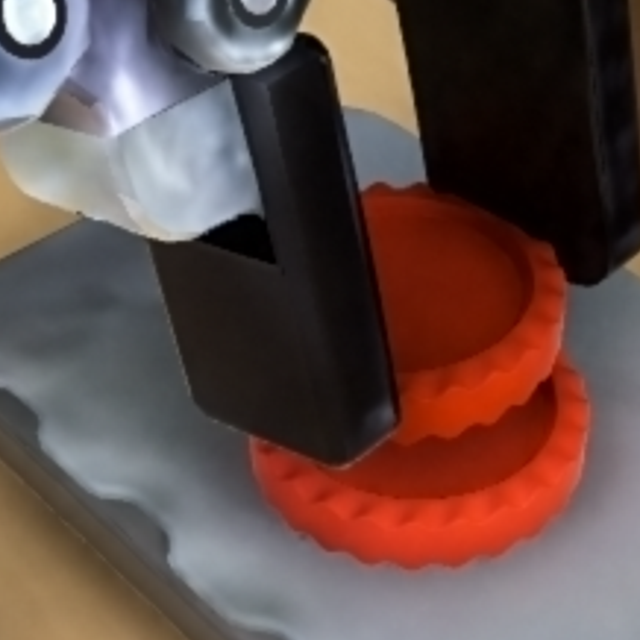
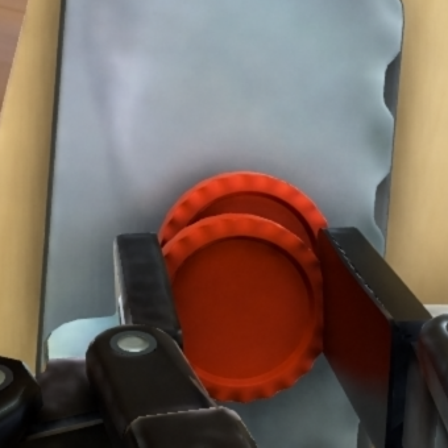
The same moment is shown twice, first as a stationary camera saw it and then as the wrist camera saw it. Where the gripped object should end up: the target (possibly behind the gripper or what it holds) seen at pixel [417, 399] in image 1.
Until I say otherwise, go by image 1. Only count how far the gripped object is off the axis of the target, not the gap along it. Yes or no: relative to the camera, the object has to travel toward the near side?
Yes
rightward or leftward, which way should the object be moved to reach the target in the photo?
rightward
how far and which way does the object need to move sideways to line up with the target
2.7 mm right
